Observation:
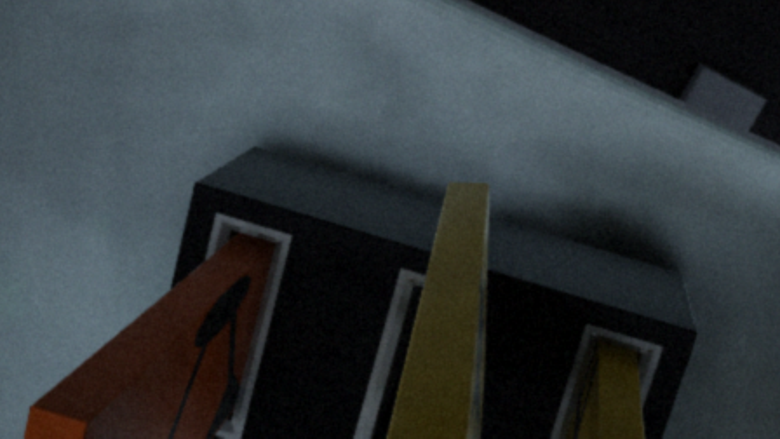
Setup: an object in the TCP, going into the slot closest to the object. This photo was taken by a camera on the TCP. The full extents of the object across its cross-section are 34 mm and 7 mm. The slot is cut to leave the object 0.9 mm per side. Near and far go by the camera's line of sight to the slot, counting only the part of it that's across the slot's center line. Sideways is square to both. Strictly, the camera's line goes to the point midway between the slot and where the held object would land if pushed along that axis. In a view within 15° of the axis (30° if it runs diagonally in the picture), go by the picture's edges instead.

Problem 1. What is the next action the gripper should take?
Swing the object's tail end 5° left, pivoting on its leading end. Turn it 14° clockwise, as seen from its tail end. Move the object 2 mm left and 24 mm farther from the camera. Then guide it straight in.

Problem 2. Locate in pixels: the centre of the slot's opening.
[408, 384]

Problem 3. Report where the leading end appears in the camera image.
[466, 277]

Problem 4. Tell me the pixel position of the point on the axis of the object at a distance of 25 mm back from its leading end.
[459, 335]

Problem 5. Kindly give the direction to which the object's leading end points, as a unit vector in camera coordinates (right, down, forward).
[-0.01, -0.20, 0.98]

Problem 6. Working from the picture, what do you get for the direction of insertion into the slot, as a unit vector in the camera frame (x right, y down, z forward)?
[0.07, -0.18, 0.98]

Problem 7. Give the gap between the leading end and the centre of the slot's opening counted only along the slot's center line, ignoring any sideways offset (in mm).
2

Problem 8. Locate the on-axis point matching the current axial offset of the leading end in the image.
[406, 389]

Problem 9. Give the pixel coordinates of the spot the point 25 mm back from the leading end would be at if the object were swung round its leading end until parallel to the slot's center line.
[446, 332]

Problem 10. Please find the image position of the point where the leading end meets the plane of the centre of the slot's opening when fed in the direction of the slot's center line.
[468, 273]
